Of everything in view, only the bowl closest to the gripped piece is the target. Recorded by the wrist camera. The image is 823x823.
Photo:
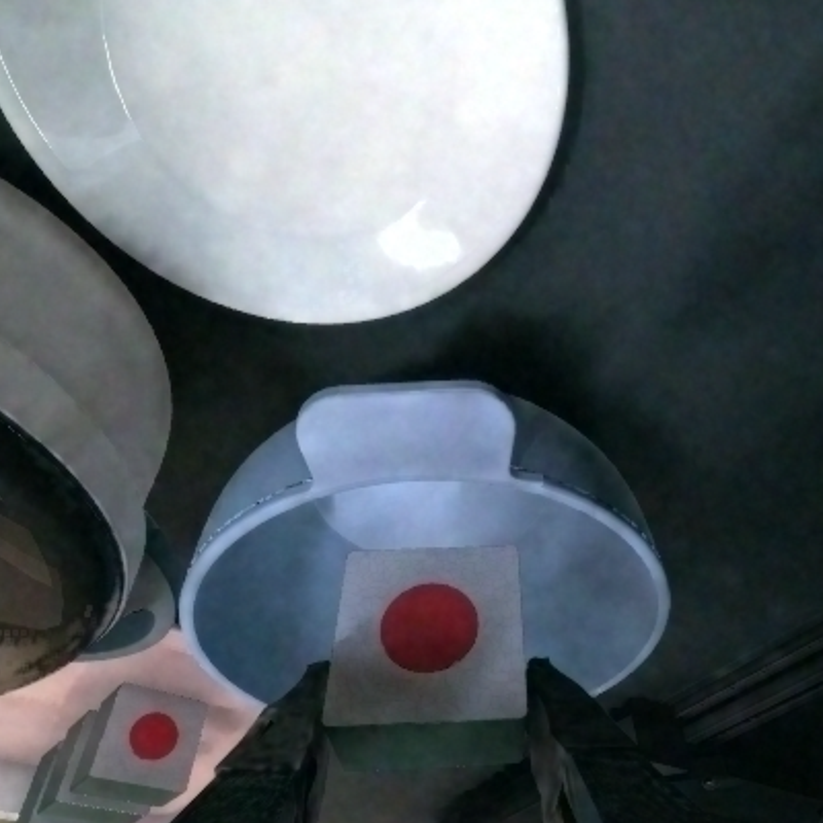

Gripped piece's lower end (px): [436, 576]
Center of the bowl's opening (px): [436, 638]
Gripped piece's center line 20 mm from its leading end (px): [434, 662]
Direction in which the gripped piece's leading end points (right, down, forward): [-0.06, -0.72, 0.70]
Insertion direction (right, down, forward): [-0.09, -0.70, 0.71]
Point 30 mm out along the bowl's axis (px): [437, 762]
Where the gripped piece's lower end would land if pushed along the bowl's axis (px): [436, 571]
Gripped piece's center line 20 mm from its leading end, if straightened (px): [437, 661]

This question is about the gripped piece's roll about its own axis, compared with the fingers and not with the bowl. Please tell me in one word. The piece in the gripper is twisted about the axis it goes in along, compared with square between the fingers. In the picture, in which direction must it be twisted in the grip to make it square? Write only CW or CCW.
CW

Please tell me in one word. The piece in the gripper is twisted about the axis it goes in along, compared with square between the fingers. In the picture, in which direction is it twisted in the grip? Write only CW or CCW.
CCW

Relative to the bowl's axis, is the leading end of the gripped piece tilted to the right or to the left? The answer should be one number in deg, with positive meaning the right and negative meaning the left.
2

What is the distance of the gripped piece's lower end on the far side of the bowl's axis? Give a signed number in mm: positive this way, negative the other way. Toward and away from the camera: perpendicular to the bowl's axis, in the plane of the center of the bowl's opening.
-28.5

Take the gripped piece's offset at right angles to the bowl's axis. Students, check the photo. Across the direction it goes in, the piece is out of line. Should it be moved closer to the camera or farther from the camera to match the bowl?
Farther

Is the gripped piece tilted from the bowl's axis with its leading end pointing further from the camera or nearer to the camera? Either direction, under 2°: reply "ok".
ok
